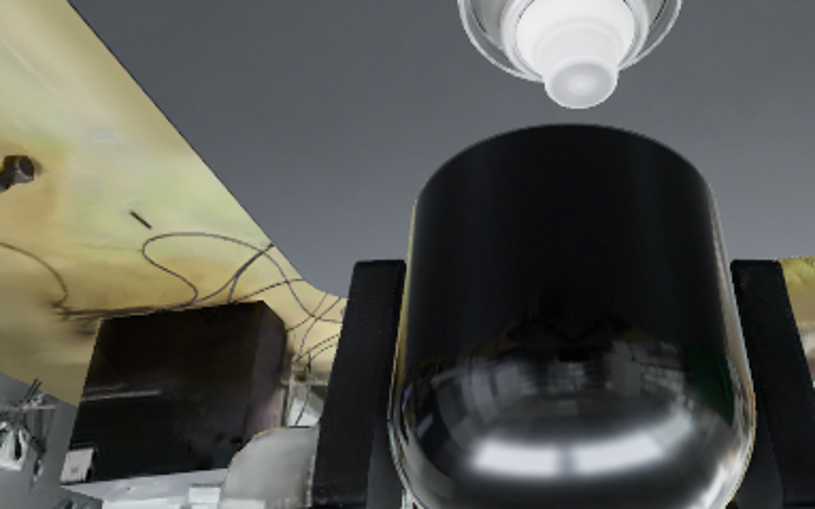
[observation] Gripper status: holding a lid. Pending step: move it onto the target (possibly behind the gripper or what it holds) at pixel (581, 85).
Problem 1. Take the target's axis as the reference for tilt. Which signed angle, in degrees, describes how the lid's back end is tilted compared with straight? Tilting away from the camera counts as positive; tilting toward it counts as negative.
-7°
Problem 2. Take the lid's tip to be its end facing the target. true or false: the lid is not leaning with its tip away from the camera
false
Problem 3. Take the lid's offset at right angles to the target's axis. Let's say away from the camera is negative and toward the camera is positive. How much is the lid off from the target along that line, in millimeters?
+4.0 mm
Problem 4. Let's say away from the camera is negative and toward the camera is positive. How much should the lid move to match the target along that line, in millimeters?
-4.0 mm
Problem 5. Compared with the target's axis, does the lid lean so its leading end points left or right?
Right
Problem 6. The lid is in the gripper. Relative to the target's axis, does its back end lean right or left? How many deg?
Left, 3°
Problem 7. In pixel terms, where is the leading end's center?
(564, 235)
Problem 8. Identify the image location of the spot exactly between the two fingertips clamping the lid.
(565, 277)
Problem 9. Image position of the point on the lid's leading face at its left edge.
(417, 246)
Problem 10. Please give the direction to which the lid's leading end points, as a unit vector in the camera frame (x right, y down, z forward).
[-0.01, -0.80, 0.60]
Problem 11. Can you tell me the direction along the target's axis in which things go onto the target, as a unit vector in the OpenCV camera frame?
[-0.07, -0.86, 0.50]
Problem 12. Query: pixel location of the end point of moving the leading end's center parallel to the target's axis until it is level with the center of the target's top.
(549, 75)
